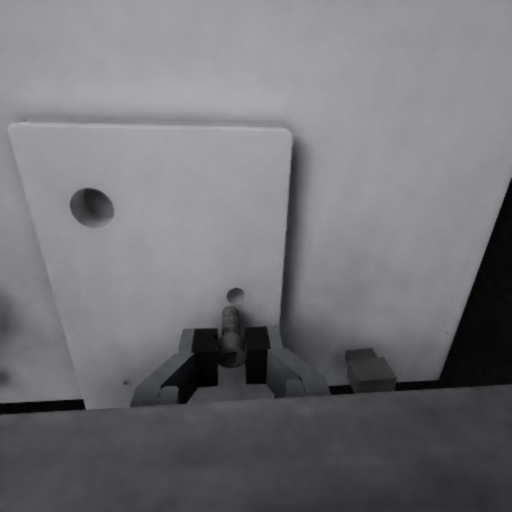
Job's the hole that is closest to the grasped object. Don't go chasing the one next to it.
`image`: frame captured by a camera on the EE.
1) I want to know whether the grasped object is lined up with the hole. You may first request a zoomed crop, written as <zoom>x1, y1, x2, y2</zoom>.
<zoom>200, 270, 300, 370</zoom>
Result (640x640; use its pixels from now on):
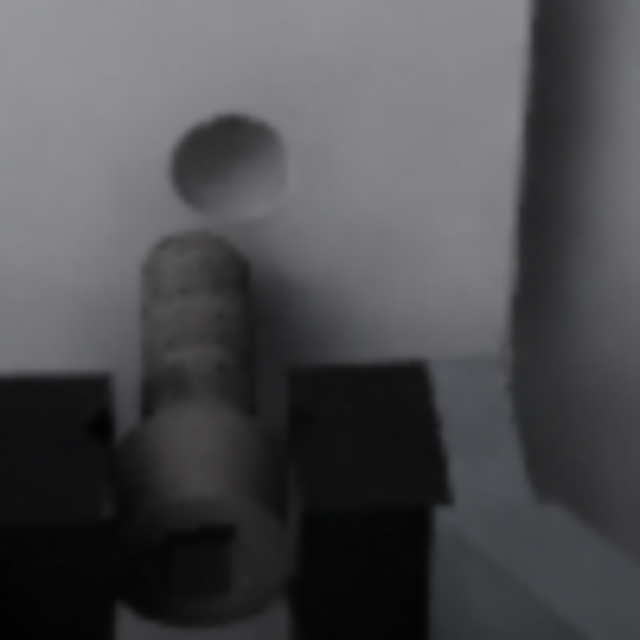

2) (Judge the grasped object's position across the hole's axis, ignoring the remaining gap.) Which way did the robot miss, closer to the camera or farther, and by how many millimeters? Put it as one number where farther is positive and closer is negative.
+7.6 mm

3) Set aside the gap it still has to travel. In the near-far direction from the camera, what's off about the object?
It's too far from the camera.

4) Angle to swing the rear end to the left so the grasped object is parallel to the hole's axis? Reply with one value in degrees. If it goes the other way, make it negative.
-0.7

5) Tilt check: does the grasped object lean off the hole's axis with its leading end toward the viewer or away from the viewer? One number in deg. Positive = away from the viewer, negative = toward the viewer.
-6.0

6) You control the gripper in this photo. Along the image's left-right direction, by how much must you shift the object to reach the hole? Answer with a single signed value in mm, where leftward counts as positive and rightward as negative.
-3.0 mm
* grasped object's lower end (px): [196, 269]
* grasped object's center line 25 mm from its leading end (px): [200, 523]
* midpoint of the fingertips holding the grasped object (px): [198, 433]
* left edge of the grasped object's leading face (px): [141, 272]
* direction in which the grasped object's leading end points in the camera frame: [-0.08, -0.52, 0.85]
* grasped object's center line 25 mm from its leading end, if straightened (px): [203, 493]
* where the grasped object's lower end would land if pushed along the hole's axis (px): [195, 256]
